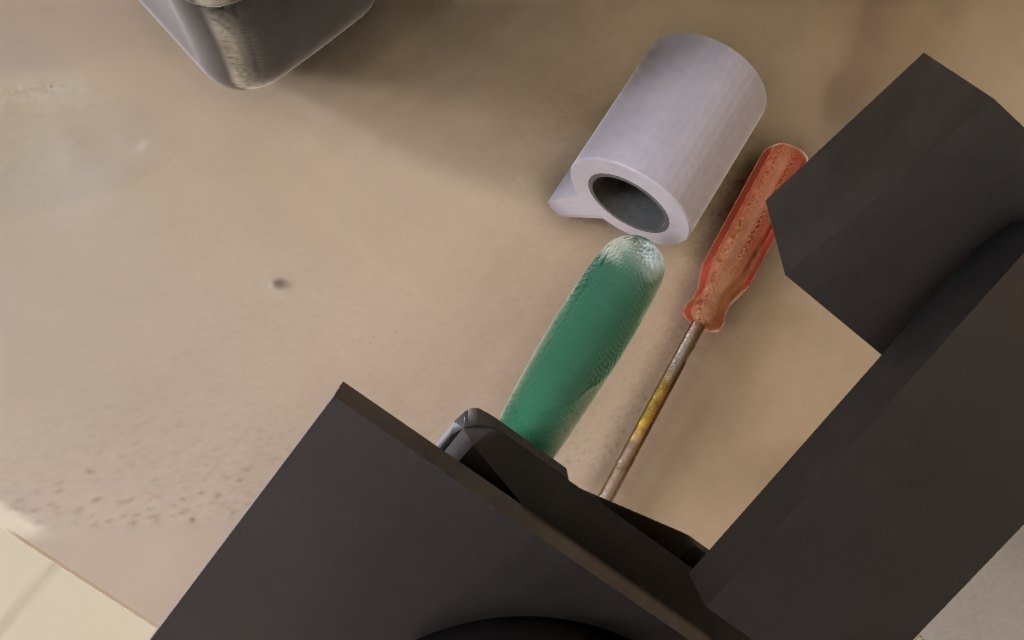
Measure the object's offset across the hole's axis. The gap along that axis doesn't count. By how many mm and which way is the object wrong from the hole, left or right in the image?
10.8 mm right
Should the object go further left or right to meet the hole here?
left
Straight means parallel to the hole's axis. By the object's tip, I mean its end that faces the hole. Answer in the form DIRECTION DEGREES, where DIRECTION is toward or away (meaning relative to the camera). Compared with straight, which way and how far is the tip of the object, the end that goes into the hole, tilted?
away 6
